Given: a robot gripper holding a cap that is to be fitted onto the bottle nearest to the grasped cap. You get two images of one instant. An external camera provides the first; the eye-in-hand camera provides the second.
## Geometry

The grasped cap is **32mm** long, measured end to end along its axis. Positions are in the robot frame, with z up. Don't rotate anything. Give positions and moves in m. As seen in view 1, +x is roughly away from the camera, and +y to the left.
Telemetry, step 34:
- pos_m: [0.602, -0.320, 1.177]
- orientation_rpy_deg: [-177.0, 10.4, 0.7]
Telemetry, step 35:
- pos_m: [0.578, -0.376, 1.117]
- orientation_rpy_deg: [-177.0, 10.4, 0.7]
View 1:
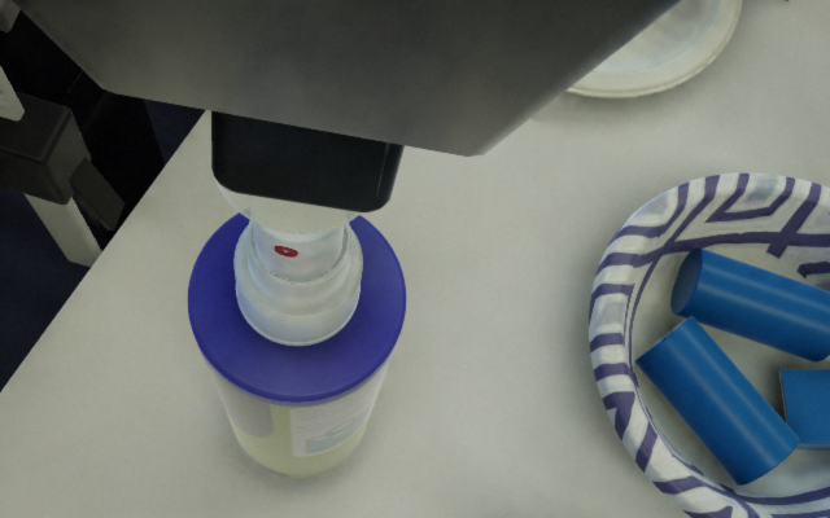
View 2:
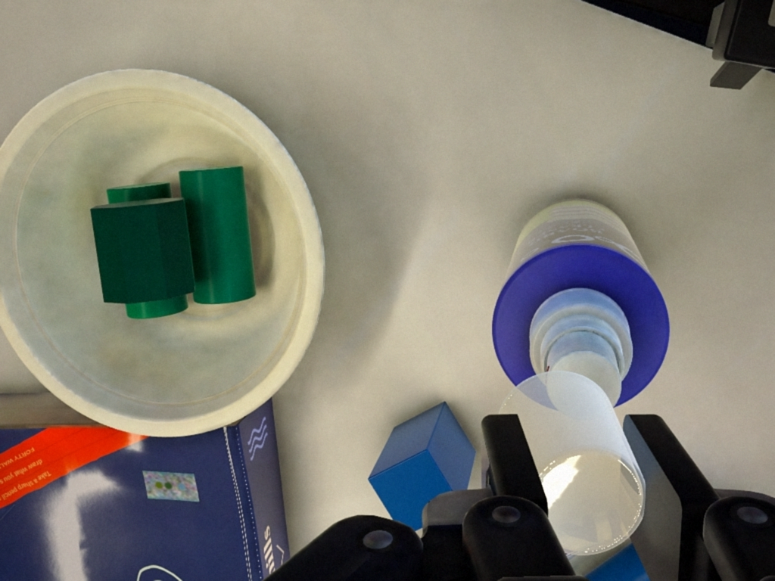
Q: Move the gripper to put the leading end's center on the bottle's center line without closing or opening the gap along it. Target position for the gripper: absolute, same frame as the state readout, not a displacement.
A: [0.584, -0.375, 1.117]
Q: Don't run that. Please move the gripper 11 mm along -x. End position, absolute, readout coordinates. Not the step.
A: [0.567, -0.376, 1.117]
